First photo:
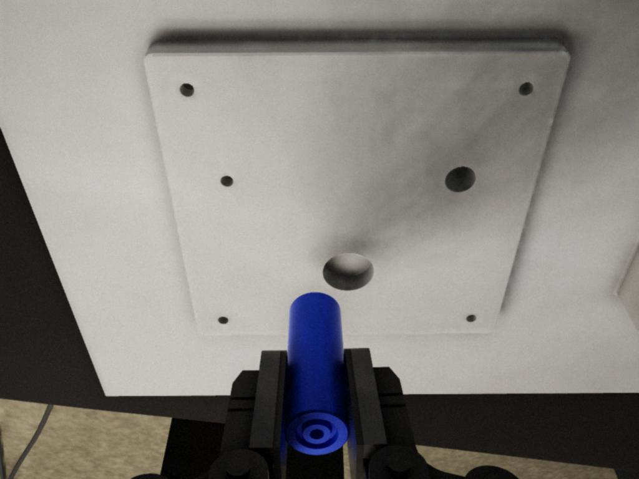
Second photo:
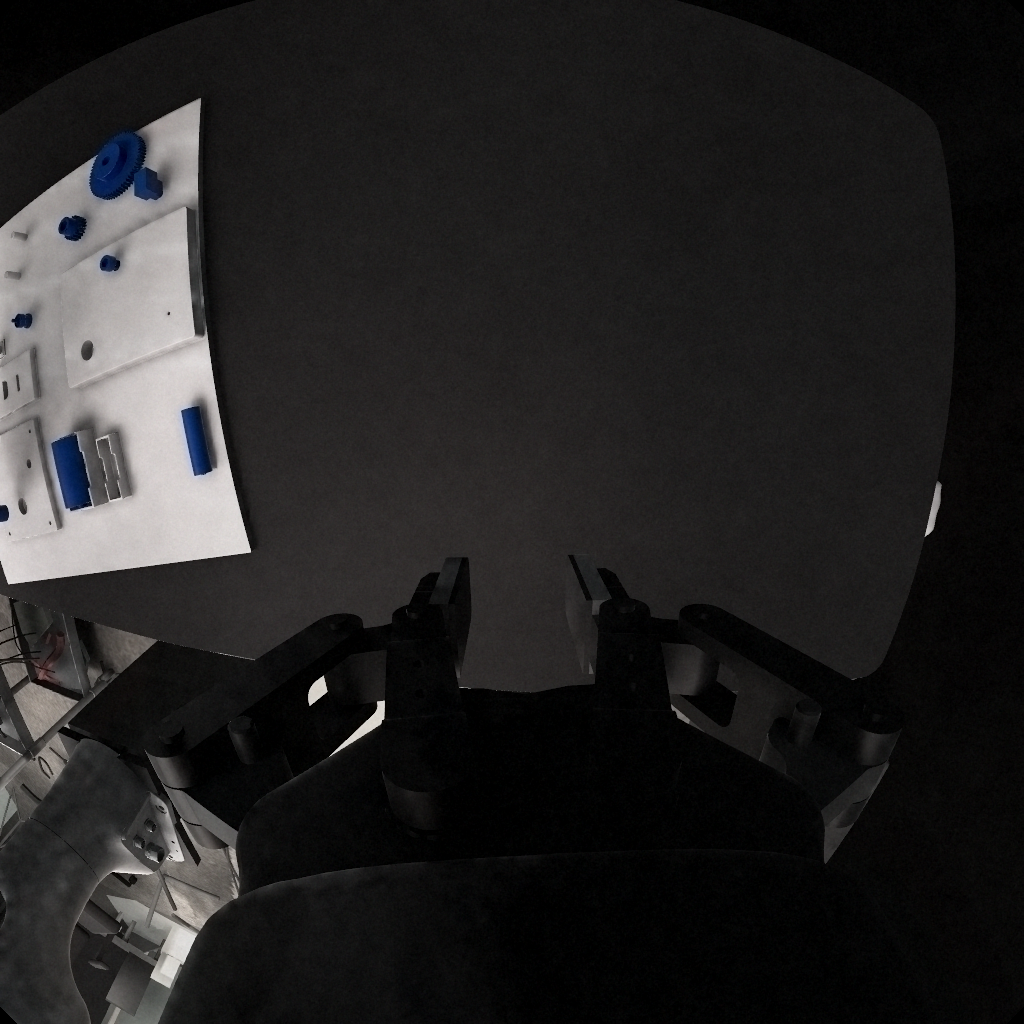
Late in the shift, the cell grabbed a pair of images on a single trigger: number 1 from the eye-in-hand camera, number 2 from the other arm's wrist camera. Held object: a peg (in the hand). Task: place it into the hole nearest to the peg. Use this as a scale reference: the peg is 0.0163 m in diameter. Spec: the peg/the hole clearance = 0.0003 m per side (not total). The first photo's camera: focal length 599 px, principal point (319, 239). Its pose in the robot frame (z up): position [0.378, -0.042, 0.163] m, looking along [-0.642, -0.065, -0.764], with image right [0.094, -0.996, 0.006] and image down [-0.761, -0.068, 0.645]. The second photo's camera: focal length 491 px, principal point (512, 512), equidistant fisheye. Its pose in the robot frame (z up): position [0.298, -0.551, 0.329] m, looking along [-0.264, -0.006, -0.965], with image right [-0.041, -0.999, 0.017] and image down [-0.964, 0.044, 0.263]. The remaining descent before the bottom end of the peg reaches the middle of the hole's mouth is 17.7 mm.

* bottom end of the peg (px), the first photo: (315, 312)
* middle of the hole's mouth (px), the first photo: (348, 272)
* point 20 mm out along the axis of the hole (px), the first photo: (351, 316)
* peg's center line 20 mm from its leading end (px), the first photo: (315, 355)
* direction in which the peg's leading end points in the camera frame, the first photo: [-0.02, -0.52, 0.86]
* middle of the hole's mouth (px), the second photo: (22, 506)
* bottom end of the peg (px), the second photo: (5, 513)
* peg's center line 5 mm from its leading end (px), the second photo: (2, 513)
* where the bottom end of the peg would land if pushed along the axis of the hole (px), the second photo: (17, 508)
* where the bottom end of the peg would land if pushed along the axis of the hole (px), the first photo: (315, 273)
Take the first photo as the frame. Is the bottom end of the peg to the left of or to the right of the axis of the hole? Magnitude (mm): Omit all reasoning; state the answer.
left, 11.4 mm
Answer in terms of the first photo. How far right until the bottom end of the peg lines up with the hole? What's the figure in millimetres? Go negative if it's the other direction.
+11.4
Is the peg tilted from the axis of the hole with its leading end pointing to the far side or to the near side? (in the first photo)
far side
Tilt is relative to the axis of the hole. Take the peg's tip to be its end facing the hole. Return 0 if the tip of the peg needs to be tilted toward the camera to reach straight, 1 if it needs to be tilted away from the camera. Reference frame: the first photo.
0
